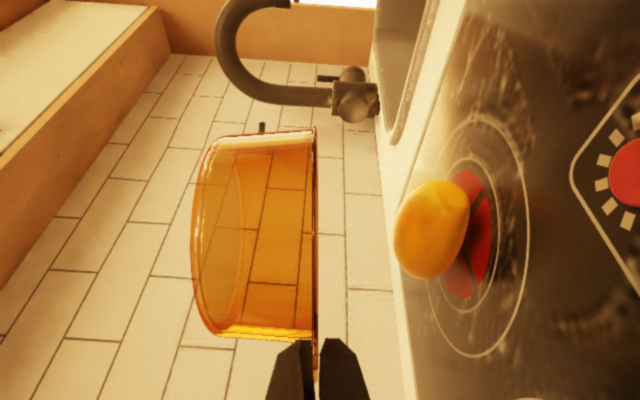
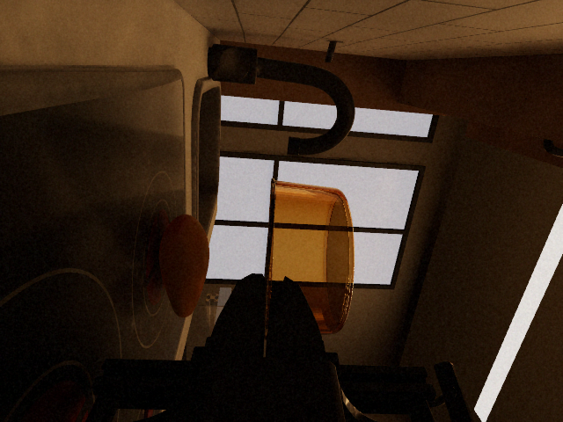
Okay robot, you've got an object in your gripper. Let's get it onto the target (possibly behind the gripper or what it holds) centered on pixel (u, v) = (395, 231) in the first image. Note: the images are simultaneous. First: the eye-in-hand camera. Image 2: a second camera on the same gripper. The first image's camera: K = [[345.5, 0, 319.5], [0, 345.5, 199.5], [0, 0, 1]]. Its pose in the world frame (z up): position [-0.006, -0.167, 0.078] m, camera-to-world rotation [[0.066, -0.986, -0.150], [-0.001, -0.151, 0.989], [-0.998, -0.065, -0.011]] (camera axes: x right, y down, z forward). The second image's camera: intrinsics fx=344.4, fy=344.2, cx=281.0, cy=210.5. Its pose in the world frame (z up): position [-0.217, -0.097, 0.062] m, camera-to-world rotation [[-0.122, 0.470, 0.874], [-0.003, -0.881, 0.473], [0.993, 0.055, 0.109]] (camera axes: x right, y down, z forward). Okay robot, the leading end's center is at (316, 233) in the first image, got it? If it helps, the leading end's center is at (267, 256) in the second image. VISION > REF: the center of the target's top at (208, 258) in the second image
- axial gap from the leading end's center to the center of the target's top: 31.7 mm
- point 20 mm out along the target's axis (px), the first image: (346, 227)
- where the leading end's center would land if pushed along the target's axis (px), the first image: (394, 238)
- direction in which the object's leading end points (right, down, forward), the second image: [-1.00, -0.04, -0.04]
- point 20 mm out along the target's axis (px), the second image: (245, 260)
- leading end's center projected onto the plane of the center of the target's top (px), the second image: (208, 254)

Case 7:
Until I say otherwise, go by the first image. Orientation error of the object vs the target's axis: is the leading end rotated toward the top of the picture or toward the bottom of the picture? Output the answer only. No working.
up
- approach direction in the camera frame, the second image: [-0.99, -0.06, -0.11]

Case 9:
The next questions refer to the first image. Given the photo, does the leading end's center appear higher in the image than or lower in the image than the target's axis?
lower

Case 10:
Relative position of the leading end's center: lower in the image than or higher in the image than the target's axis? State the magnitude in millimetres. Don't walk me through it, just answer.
lower, 2.9 mm

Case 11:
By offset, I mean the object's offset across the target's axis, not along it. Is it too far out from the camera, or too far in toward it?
Too far out from the camera, 2.0 mm.

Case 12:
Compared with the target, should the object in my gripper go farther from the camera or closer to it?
It should go closer to the camera.
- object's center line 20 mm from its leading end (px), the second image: (304, 257)
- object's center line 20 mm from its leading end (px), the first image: (267, 233)
